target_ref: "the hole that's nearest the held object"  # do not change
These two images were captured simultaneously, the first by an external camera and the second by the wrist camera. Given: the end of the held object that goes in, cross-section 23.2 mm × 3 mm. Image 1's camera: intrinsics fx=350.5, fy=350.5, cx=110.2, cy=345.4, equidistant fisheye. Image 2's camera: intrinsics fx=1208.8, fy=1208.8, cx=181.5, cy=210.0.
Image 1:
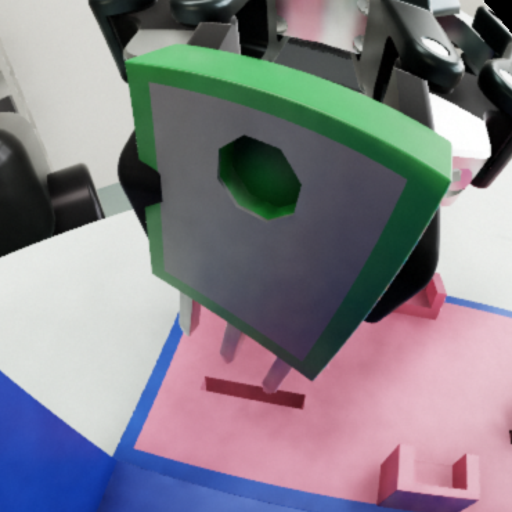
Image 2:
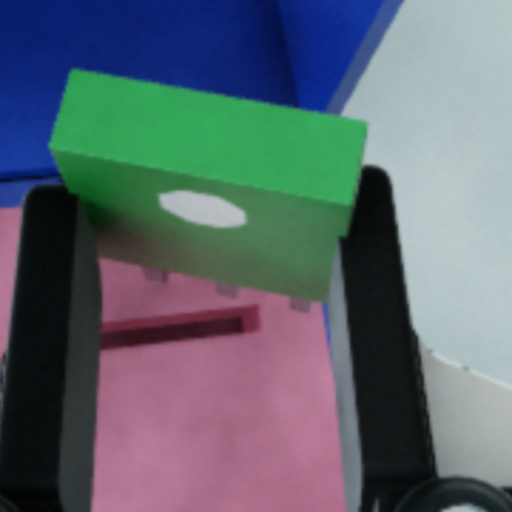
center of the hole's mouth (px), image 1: [252, 392]
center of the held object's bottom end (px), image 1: [226, 361]
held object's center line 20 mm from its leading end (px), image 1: [244, 304]
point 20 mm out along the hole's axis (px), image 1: [256, 333]
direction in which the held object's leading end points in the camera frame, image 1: [0.16, 0.47, 0.87]
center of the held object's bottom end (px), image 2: [230, 294]
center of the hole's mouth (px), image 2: [180, 327]
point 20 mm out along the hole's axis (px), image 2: [202, 308]
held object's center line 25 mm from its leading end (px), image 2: [221, 234]
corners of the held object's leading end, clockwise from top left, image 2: [156, 272], [309, 304], [306, 317], [153, 285]
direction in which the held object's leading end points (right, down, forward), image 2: [0.08, 0.35, 0.93]
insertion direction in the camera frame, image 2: [-0.15, 0.22, 0.96]
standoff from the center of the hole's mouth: 13 mm
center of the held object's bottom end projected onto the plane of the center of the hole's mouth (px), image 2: [213, 308]
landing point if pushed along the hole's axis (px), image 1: [227, 396]
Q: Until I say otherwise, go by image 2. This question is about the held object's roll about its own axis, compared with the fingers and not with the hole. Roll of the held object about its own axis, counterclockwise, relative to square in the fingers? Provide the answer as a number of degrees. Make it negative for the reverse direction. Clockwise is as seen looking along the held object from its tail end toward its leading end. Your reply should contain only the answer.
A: -14.5
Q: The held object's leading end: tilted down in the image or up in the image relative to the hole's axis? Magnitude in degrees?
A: 7.9° down
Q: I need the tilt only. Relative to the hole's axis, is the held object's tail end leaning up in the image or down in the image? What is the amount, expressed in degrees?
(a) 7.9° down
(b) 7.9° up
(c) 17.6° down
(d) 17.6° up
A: b
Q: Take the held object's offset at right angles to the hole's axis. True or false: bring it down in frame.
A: True
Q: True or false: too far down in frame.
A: False
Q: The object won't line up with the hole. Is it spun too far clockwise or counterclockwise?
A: It's spun 21.4° too far clockwise.
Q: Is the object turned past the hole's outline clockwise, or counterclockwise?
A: clockwise
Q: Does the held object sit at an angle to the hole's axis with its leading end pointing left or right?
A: right
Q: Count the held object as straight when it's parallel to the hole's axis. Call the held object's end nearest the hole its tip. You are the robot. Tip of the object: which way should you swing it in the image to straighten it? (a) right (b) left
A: b
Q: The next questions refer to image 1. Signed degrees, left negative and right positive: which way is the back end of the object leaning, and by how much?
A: +9.8°
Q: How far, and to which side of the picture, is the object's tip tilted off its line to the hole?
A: 9.8° to the left
